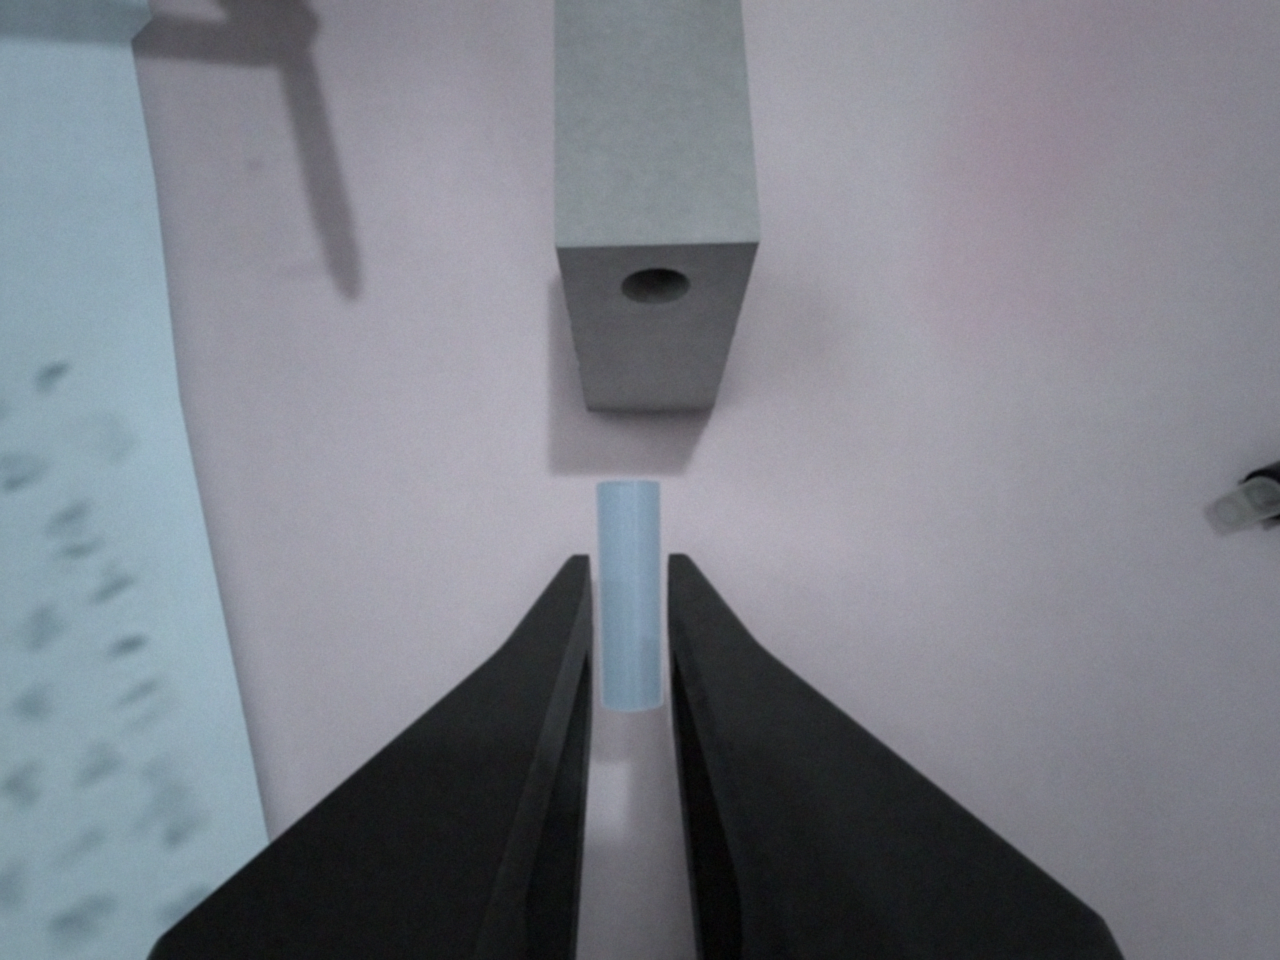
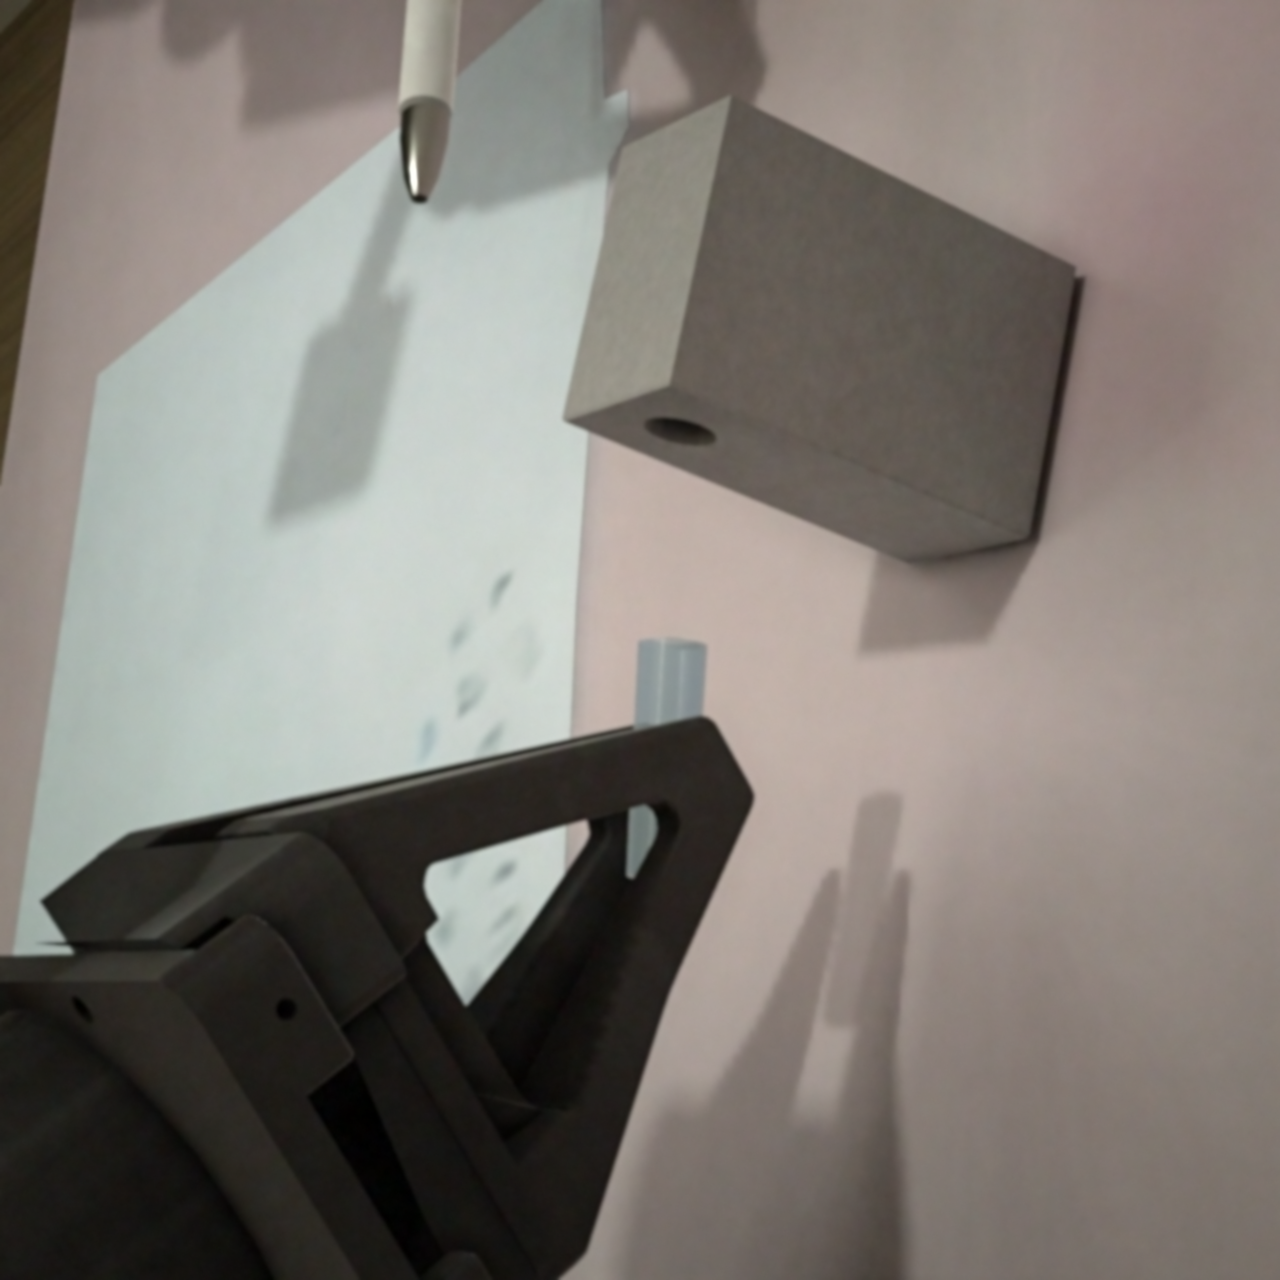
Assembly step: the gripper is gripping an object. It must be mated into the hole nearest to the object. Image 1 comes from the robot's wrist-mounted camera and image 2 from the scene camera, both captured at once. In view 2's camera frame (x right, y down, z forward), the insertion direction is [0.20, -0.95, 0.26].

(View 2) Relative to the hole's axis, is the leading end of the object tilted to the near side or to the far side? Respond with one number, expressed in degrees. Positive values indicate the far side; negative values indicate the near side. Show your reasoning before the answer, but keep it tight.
Leading end at (673, 640)
10 mm back along its center line: (669, 710)
If it were straight, that would be at (658, 707)
The difference has a component of 1.7 px to the far side
At about 1.67 px/mm, that's 1.7 / 1.67 = 1.0 mm
Its tail end leans asin(1.0 / 10) = 6° that way, so its leading end points to the near side
=> -6
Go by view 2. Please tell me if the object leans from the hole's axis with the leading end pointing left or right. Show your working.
Leading end at (673, 640)
10 mm back along its center line: (669, 710)
If it were straight, that would be at (658, 707)
The difference has a component of 10.6 px right
At about 7.11 px/mm, that's 10.6 / 7.11 = 1.5 mm
Its tail end leans asin(1.5 / 10) = 9° that way, so its leading end points left
=> left
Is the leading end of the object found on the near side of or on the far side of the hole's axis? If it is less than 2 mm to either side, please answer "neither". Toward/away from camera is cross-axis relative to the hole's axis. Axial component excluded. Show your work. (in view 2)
View 2: leading end at (673, 640), hole at (680, 431)
View 1: leading end at (627, 479), hole at (655, 287)
Let g be the gap along the axis, d the offset away from view 2's camera, and s the offset to the right in view 2
s ≈ 5.1 mm
In view 2 it looks 29.0 mm out along the axis: 0.94 g + 0.33 d = 29.0
In view 1 it looks -5.4 mm across the axis (right is positive): -0.88 d + 0.47 s = -5.4
Solving: g = 27.7 mm, d = 8.9 mm
=> far side
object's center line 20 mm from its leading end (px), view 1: (630, 612)
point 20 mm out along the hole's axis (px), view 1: (660, 411)
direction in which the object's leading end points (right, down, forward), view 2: [0.06, -0.99, 0.16]
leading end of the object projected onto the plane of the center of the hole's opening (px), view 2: (710, 458)
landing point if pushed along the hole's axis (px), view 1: (623, 316)
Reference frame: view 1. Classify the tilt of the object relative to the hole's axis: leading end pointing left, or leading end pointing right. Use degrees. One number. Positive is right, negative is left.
1
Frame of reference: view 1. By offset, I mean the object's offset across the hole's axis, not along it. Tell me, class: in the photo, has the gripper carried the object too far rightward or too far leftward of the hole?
It has carried it too far leftward.
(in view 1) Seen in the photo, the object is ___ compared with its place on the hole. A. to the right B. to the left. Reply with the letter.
B
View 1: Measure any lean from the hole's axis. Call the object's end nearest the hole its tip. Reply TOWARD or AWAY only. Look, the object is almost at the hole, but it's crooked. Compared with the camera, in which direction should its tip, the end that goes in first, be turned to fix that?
AWAY
